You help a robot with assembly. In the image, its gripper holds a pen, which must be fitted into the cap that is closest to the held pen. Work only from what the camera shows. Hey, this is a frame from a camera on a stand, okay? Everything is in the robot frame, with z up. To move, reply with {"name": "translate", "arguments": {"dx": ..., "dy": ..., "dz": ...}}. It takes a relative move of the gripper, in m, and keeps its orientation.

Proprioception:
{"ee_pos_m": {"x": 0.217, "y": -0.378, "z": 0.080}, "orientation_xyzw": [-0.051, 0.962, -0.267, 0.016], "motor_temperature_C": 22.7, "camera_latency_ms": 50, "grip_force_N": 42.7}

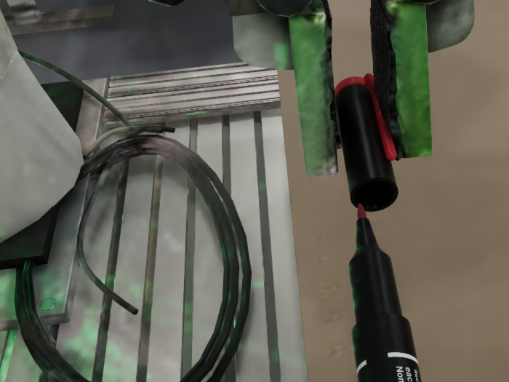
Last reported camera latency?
50 ms
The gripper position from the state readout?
{"x": 0.217, "y": -0.378, "z": 0.080}
